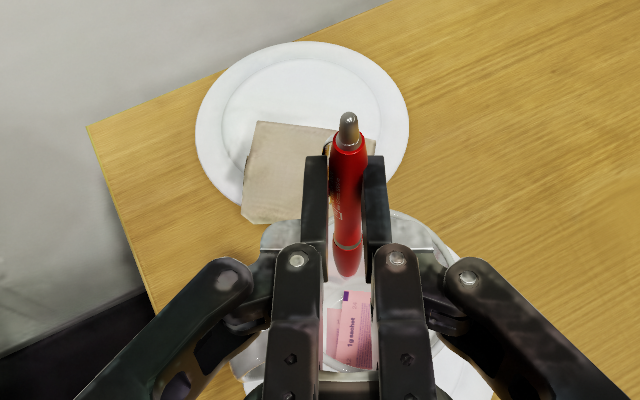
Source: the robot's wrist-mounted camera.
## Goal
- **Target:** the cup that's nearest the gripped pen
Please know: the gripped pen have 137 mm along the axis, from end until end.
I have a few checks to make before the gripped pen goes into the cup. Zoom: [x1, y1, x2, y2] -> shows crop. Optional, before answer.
[180, 40, 540, 400]
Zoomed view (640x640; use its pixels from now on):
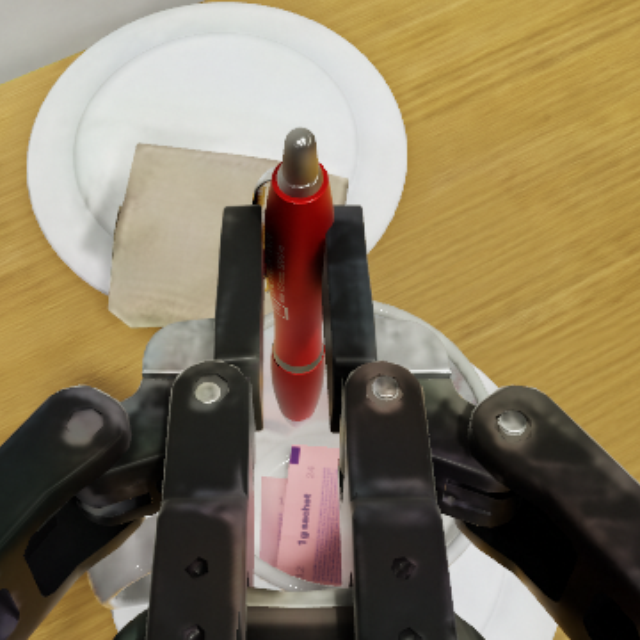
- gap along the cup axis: 1.6 mm
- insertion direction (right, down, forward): [0.03, 0.45, 0.89]
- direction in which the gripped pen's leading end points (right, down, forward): [0.04, 0.46, 0.89]
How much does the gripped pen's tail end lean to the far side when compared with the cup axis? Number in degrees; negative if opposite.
0.7
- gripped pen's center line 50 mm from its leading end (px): (298, 352)
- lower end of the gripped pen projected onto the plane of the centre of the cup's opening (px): (297, 422)
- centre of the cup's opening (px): (342, 436)
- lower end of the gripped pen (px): (297, 421)
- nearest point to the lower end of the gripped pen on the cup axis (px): (343, 434)
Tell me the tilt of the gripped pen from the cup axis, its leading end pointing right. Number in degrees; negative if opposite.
0.6
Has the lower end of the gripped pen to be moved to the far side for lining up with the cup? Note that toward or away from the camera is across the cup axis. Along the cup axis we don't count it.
no
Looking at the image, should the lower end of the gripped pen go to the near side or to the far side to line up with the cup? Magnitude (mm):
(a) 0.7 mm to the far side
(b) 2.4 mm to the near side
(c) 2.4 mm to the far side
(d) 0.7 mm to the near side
b
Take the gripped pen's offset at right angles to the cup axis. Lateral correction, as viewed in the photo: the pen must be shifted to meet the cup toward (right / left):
Right
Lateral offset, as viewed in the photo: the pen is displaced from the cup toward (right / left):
Left
